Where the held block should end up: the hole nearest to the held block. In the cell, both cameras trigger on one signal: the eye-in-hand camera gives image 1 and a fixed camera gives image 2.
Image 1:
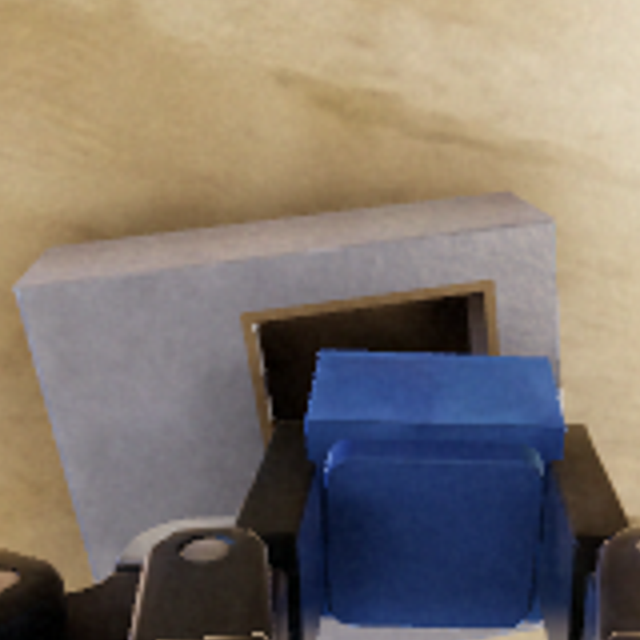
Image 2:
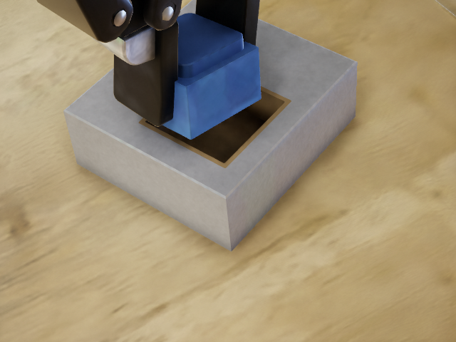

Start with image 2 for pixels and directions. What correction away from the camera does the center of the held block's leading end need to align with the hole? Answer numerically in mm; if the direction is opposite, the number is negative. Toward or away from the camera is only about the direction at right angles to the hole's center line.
+1.3
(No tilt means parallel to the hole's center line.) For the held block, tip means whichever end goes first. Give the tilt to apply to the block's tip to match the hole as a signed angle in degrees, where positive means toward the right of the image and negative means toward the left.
+2°
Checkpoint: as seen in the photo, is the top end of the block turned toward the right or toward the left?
right
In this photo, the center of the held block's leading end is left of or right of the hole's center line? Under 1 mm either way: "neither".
Left
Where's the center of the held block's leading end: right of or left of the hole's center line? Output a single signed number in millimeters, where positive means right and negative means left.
-6.9
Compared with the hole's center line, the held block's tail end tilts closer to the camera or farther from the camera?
Farther
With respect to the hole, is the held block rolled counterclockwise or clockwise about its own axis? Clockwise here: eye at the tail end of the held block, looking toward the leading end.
Clockwise
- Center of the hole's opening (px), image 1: (384, 414)
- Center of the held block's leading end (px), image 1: (431, 451)
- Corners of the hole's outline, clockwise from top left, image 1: (253, 322), (484, 290), (499, 495), (289, 531)
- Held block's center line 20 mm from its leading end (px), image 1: (432, 532)
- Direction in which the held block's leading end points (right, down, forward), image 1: [-0.02, -0.53, 0.85]
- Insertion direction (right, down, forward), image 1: [-0.20, -0.39, 0.90]
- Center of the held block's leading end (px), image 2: (193, 102)
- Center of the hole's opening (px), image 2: (215, 111)
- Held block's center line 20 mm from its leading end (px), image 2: (188, 48)
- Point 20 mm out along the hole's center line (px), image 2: (210, 67)
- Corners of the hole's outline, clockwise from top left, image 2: (144, 121), (206, 64), (285, 101), (224, 163)
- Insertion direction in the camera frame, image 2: [0.07, 0.66, 0.74]
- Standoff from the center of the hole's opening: 6.7 mm
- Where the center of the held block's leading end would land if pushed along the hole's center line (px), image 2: (194, 116)
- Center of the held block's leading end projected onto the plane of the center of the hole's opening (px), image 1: (424, 434)
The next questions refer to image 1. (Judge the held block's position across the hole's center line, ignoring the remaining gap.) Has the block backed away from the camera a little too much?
Yes
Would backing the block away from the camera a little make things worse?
Yes
